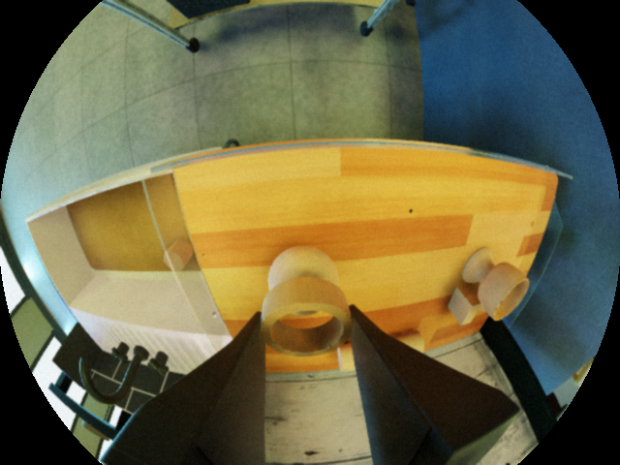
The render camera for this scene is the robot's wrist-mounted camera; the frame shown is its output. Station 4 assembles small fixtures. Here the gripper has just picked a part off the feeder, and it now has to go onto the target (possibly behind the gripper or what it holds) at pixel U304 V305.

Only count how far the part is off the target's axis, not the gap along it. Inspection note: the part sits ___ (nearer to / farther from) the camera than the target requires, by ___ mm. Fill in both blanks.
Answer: Nearer to, 2.1 mm
